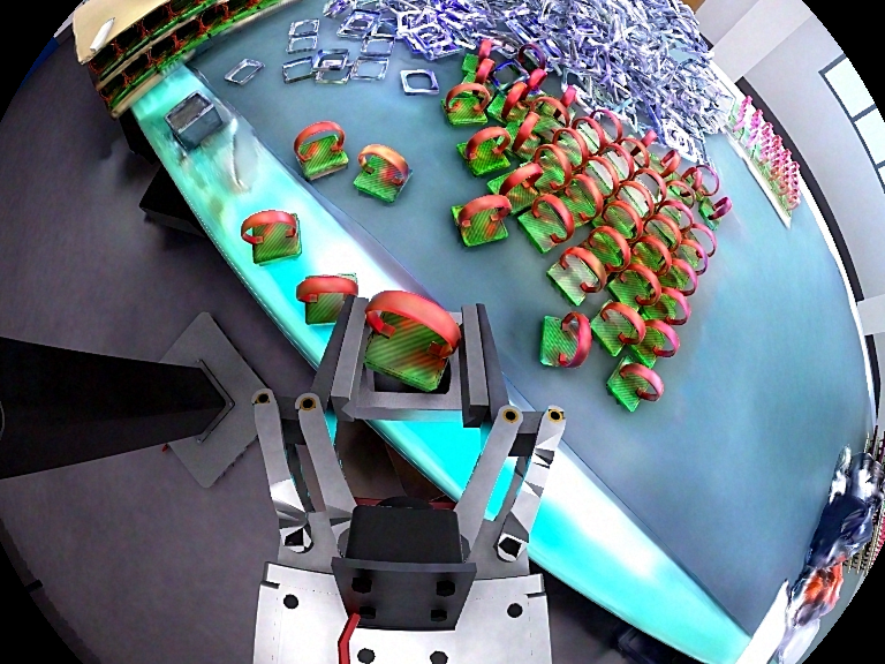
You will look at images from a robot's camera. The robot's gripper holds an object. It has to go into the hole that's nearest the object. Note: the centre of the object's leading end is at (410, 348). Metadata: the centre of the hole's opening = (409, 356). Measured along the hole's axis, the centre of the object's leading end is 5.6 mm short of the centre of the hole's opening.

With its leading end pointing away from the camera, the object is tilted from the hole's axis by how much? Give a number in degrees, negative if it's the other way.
-1
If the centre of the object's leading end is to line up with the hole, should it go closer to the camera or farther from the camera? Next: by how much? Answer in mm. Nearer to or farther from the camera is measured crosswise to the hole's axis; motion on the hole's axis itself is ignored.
Closer, 3 mm
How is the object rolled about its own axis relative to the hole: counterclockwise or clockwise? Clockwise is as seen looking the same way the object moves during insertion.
Clockwise
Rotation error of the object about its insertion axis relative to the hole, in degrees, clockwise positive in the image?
+20
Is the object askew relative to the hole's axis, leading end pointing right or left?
Left
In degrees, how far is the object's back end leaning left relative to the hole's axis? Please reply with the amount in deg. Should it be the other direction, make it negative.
-4
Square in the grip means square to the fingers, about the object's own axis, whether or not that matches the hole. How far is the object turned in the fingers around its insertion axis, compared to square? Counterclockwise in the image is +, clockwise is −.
-19°
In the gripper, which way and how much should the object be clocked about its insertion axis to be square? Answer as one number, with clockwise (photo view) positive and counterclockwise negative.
-19°
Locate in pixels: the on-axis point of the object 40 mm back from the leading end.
(412, 314)
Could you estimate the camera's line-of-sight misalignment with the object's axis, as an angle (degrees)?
23°
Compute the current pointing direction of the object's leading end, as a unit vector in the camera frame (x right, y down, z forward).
[-0.11, 0.43, 0.89]
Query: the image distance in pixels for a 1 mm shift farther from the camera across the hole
1.6
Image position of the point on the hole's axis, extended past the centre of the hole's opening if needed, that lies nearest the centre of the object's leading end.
(409, 353)
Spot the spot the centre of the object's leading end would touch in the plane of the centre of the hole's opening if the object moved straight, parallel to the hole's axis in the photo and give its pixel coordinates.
(410, 351)
